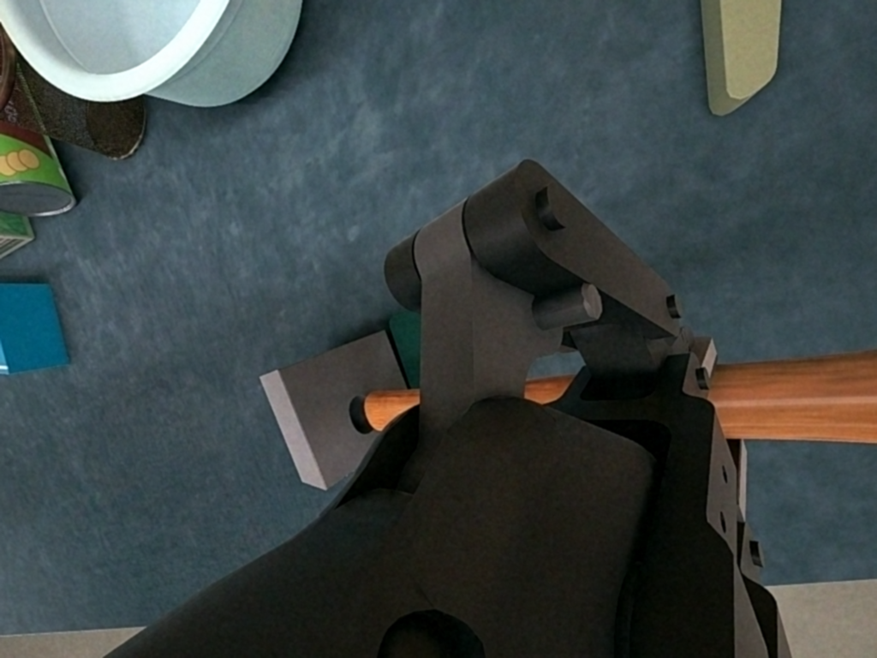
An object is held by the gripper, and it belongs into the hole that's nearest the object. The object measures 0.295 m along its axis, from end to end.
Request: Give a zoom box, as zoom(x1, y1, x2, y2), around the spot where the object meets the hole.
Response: zoom(320, 360, 420, 460)
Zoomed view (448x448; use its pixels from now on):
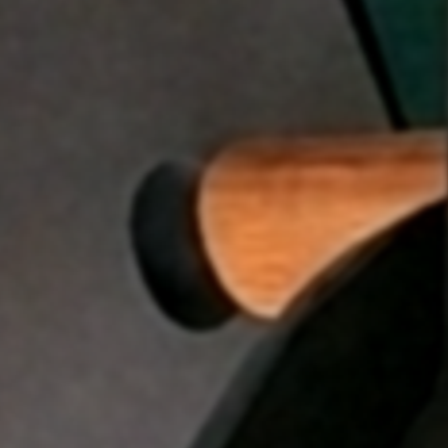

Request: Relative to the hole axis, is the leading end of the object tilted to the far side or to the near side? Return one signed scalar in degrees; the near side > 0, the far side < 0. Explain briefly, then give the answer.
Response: If it were straight, the object would be seen about 31° from end-on
It's seen about 32° from end-on
Its back end leans 32 - 31 = 1° to the far side, so its leading end points to the near side
So: +1

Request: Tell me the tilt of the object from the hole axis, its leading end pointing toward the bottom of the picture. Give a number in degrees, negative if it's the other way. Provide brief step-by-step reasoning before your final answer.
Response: Leading end at [254, 227]
20 mm back along its center line: [326, 224]
If it were straight, that would be at [323, 223]
The difference has a component of 1.2 px toward the bottom of the picture
At about 6.73 px/mm, that's 1.2 / 6.73 = 0.2 mm
Its back end leans asin(0.2 / 20) = 1° that way, so its leading end points toward the top of the picture
So: -1

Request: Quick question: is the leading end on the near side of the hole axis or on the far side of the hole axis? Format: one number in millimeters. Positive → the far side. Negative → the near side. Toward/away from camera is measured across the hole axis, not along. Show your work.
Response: Leading end at [254, 227], hole at [193, 244]
Gap along the axis ≈ 15.5 mm
Pushed straight in, it lands at [206, 230]
Its miss has a component of 13.2 px to the far side
Scale that way ≈ 5.34 px/mm
Offset = 13.2 / 5.34 = 2.5 mm
So: +2.5

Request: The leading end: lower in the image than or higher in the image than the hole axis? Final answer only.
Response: Higher

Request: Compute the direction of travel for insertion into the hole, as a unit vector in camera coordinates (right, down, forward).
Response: [-0.66, 0.21, 0.72]

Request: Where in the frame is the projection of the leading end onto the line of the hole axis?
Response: [241, 242]
